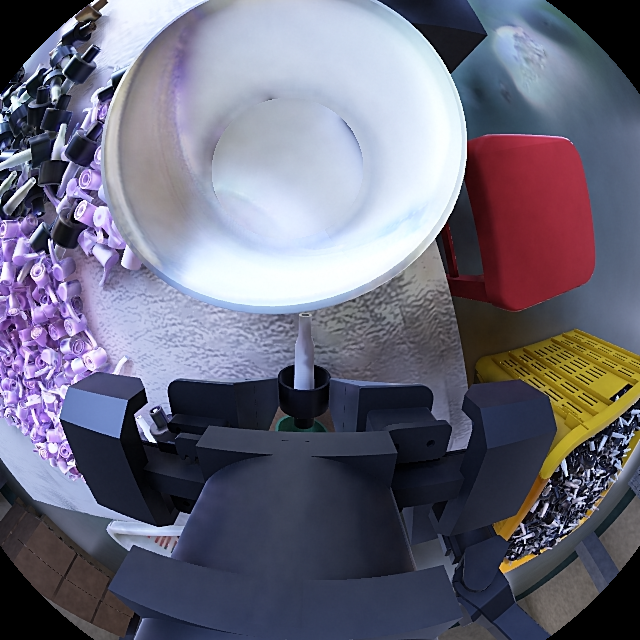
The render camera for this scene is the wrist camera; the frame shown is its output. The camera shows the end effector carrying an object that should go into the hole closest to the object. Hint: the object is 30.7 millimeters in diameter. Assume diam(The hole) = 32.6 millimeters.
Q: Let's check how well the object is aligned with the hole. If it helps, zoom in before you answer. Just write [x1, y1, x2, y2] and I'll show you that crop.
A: [170, 290, 390, 510]
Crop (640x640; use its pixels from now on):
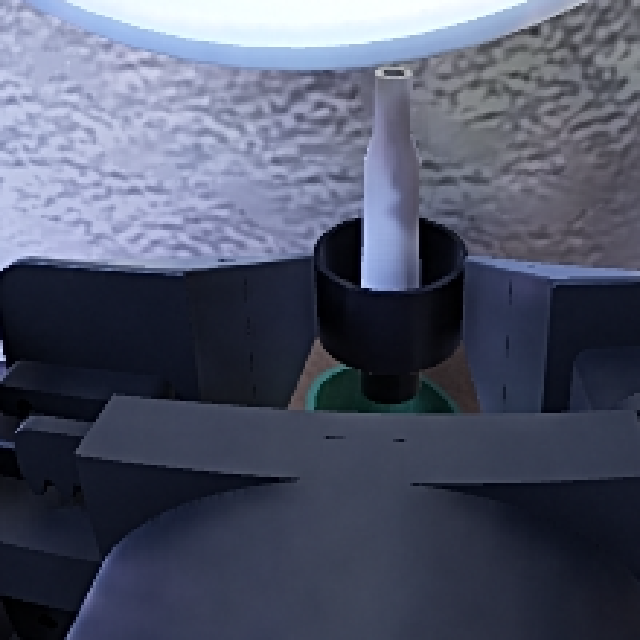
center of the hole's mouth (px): (386, 412)
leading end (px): (389, 384)
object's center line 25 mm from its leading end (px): (390, 293)
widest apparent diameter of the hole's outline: 145 px
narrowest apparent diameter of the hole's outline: 93 px
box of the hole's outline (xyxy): [314, 366, 456, 464]
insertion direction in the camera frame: [-0.24, 0.92, 0.30]
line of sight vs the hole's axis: 49 degrees
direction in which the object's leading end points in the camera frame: [-0.04, 0.94, 0.33]
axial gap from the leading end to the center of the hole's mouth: 7 mm
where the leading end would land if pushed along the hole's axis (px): (383, 406)
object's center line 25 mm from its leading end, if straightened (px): (415, 294)

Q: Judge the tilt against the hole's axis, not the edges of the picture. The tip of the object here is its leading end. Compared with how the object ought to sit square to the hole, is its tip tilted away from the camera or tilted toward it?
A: Away from the camera

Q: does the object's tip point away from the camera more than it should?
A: yes

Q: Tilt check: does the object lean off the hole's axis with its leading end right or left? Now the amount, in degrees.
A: 12 degrees right

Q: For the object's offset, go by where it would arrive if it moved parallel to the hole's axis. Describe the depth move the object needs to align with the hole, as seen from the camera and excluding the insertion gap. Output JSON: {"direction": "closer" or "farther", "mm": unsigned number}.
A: {"direction": "closer", "mm": 2}

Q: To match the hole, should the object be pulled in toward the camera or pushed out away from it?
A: Pulled in

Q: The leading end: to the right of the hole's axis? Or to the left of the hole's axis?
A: left

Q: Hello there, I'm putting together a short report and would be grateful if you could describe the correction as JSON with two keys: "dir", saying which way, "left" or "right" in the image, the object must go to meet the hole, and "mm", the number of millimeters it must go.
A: {"dir": "right", "mm": 1}
